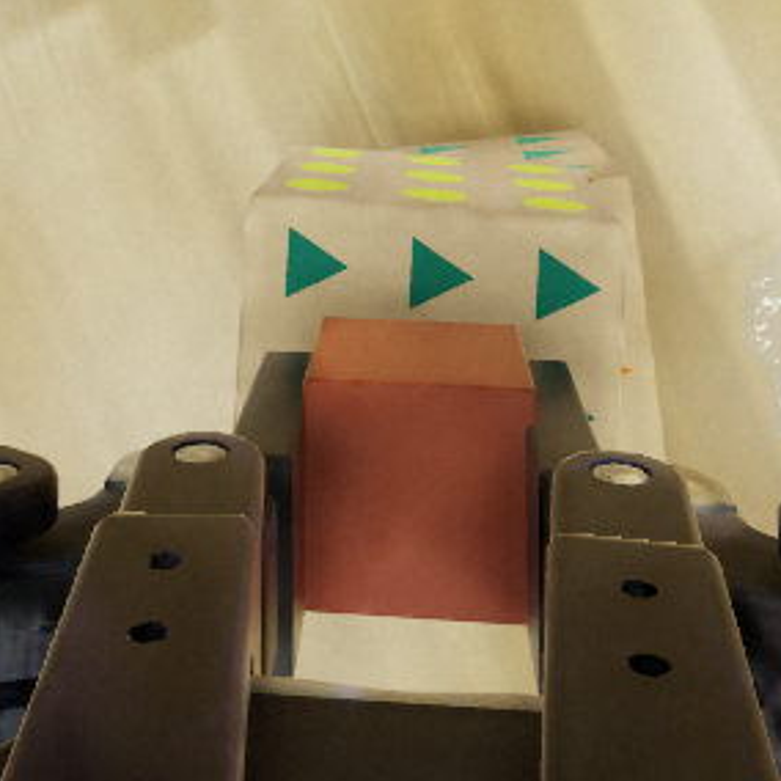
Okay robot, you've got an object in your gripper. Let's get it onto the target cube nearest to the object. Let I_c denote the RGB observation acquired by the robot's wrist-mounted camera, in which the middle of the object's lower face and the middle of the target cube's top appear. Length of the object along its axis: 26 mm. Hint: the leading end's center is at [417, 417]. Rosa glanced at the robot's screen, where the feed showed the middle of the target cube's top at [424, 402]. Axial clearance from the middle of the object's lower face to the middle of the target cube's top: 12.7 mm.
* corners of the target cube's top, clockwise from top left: [248, 194], [629, 226], [609, 620], [223, 575]
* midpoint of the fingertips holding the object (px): [414, 433]
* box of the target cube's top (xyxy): [223, 194, 629, 620]
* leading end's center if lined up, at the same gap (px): [424, 436]
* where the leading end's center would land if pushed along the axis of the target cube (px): [418, 384]
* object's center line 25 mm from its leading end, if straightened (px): [415, 499]

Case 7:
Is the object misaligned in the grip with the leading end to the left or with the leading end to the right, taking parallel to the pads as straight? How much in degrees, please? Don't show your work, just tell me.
left, 0.4°

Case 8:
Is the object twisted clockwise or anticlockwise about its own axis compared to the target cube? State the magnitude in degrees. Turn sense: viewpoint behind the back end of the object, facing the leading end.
anticlockwise, 2.7°

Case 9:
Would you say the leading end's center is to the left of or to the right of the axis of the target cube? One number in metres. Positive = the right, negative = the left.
-0.001

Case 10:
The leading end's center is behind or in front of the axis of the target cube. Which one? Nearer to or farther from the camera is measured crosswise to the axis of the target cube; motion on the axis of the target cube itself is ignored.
in front

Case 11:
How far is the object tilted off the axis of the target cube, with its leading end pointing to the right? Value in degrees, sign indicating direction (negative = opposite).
-0.5
